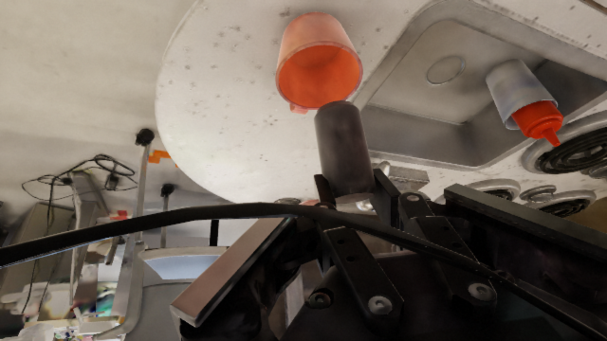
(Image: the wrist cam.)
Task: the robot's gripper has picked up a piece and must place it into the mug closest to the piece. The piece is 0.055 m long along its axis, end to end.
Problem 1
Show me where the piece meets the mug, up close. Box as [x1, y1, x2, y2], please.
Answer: [200, 40, 480, 320]
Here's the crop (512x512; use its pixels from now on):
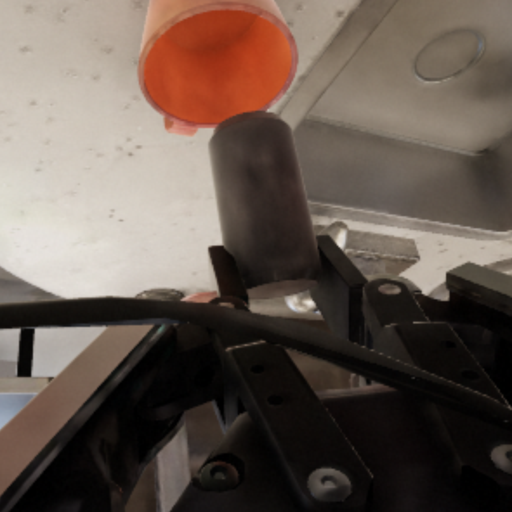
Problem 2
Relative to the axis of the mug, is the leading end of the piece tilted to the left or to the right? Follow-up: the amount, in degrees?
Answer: 1° left
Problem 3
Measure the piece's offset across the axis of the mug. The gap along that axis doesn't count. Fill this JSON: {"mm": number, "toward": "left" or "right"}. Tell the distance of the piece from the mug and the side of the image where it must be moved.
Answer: {"mm": 6.8, "toward": "left"}
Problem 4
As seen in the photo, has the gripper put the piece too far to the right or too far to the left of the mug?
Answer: It has put it too far to the right.
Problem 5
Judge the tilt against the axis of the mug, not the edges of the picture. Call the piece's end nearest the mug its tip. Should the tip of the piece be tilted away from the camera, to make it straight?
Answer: Yes
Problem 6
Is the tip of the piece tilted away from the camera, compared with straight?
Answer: No
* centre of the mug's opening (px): (218, 74)
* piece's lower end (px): (247, 130)
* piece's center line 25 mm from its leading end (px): (260, 199)
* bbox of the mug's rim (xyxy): [143, 10, 292, 125]
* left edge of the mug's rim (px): (146, 89)
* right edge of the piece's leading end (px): (285, 123)
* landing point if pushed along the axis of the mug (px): (237, 72)
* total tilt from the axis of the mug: 12°
